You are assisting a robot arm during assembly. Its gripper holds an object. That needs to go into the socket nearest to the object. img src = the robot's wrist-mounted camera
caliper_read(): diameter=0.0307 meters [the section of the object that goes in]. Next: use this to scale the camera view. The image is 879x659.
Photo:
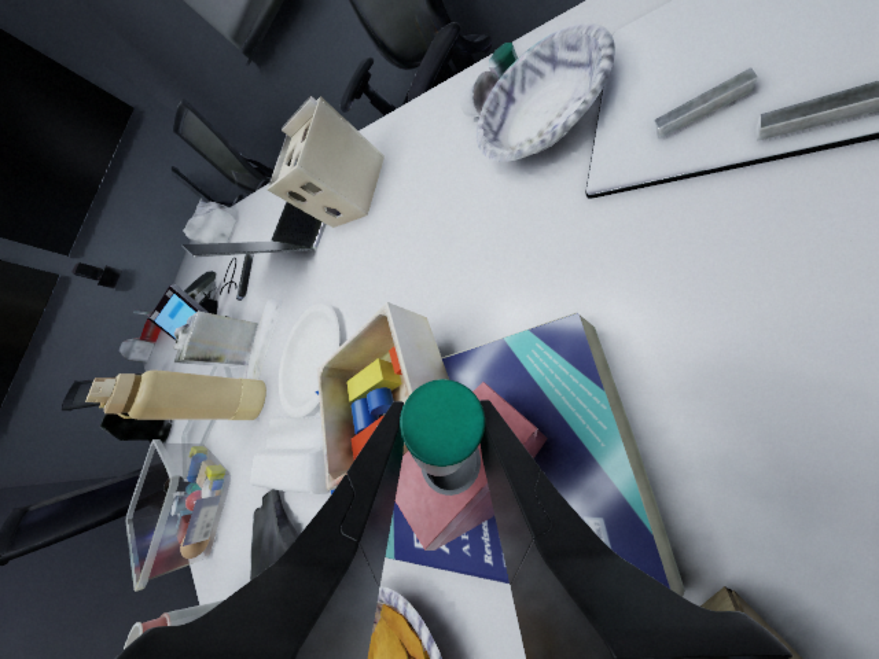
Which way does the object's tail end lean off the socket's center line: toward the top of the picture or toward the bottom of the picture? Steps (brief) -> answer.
Leading end at [440, 444]
50 mm back along its center line: [440, 421]
If it were straight, that would be at [414, 407]
The difference has a component of 14.8 px toward the bottom of the picture
At about 2.49 px/mm, that's 14.8 / 2.49 = 5.9 mm
Its tail end leans asin(5.9 / 50) = 7° that way, so its leading end points toward the top of the picture
=> down
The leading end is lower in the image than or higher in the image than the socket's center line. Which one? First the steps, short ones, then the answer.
Leading end at [440, 444], socket at [450, 460]
Gap along the axis ≈ 26.7 mm
Pushed straight in, it lands at [449, 457]
Its miss has a component of 3.0 px toward the top of the picture
Scale that way ≈ 1.76 px/mm
Offset = 3.0 / 1.76 = 1.7 mm
=> higher
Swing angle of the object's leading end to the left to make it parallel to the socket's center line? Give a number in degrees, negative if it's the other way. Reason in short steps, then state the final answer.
Leading end at [440, 444]
50 mm back along its center line: [440, 421]
If it were straight, that would be at [414, 407]
The difference has a component of 25.2 px to the right
At about 2.49 px/mm, that's 25.2 / 2.49 = 10.1 mm
Its tail end leans asin(10.1 / 50) = 12° that way, so its leading end points to the left
=> -12
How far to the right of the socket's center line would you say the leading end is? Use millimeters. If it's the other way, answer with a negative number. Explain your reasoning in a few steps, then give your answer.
Leading end at [440, 444], socket at [450, 460]
Gap along the axis ≈ 26.7 mm
Pushed straight in, it lands at [449, 457]
Its miss has a component of 1.0 px to the left
Scale that way ≈ 1.61 px/mm
Offset = 1.0 / 1.61 = 0.6 mm
=> -0.6
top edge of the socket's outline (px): [449, 433]
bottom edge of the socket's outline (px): [450, 490]
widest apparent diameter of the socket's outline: 57 px
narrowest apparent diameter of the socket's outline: 51 px
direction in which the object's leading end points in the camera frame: [0.00, 0.53, 0.85]
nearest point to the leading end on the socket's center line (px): [441, 447]
